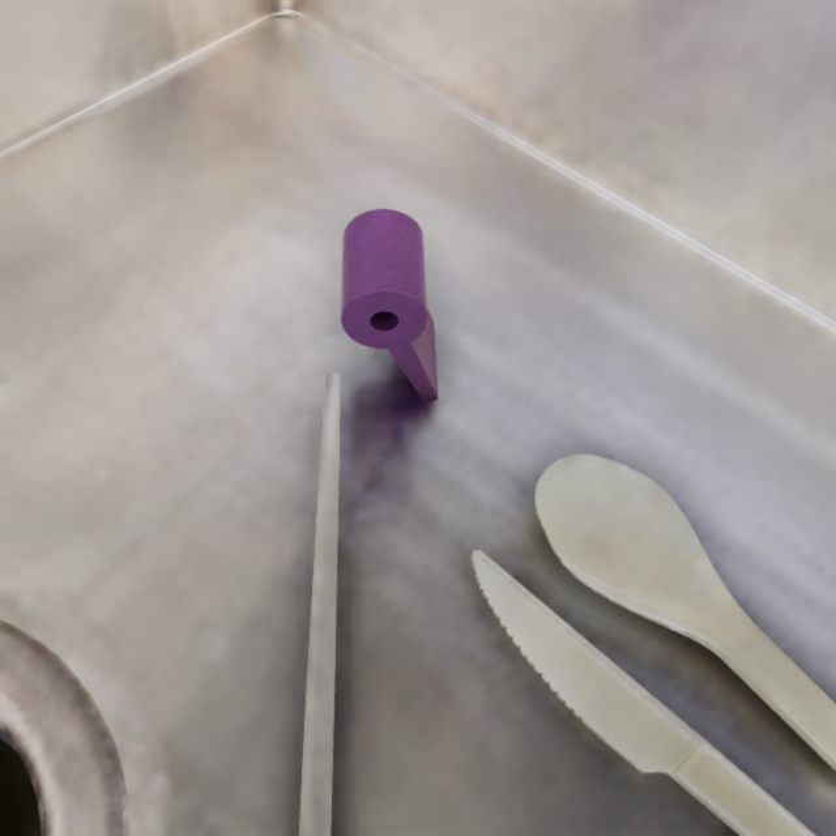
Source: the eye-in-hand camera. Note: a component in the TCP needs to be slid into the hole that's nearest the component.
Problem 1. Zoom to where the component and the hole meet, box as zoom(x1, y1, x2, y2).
zoom(210, 270, 420, 480)
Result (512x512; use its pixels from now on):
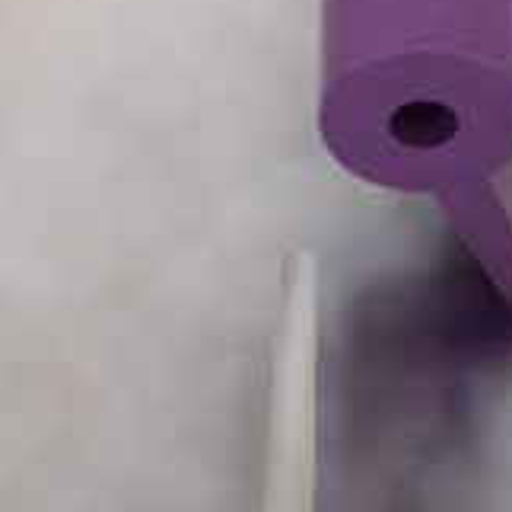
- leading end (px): (298, 255)

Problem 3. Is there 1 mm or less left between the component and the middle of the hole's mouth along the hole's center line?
no
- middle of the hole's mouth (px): (423, 124)

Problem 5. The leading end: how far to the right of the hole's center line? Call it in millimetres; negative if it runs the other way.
-12

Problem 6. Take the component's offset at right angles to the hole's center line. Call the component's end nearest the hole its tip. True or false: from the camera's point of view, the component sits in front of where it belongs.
False

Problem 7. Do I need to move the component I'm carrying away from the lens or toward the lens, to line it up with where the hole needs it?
I need to move it toward the lens.
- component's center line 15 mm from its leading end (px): (293, 386)
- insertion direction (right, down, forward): [-0.03, -0.81, 0.59]

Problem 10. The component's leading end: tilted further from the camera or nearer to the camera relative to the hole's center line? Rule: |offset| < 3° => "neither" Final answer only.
nearer

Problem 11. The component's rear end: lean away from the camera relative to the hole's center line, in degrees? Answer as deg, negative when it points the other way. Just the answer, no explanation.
+5.0
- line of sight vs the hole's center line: 48.1°
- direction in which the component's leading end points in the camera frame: [-0.02, -0.86, 0.51]
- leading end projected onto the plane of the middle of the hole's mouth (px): (301, 159)
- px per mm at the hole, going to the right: 9.9
